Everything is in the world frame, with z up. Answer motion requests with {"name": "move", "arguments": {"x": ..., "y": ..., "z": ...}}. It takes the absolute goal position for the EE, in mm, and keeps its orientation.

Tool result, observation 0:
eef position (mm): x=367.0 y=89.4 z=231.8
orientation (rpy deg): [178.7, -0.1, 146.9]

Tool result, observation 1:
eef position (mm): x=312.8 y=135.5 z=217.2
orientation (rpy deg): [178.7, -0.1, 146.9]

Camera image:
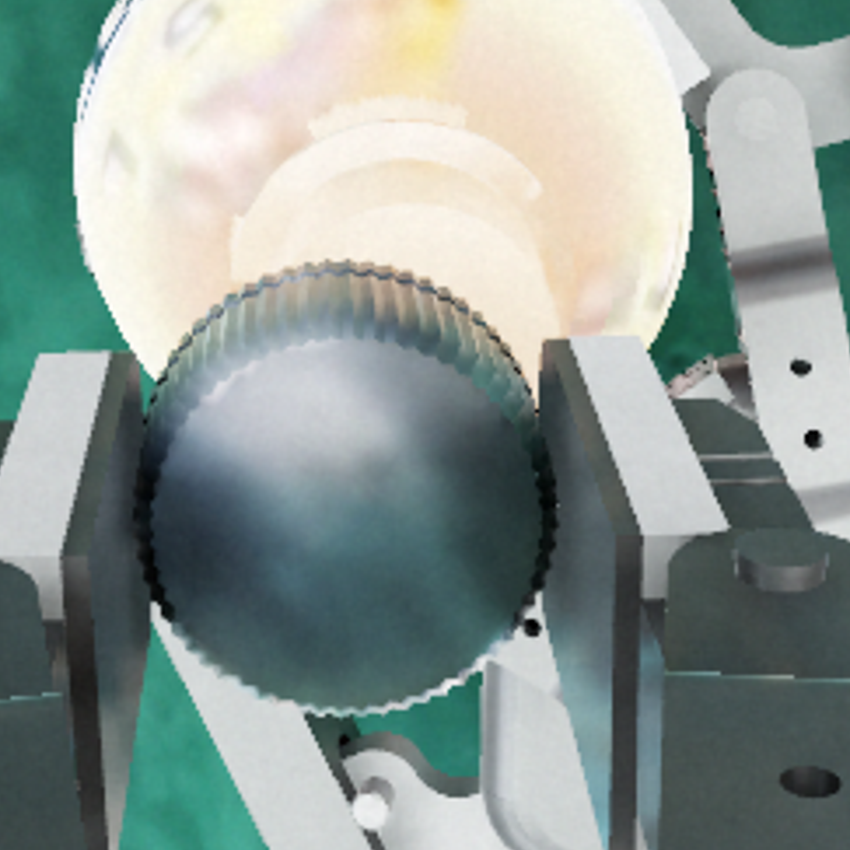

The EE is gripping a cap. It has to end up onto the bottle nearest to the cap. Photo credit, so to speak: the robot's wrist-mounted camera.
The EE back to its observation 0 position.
{"name": "move", "arguments": {"x": 367.0, "y": 89.4, "z": 231.8}}
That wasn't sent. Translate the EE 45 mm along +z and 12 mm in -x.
{"name": "move", "arguments": {"x": 300.8, "y": 135.5, "z": 262.2}}
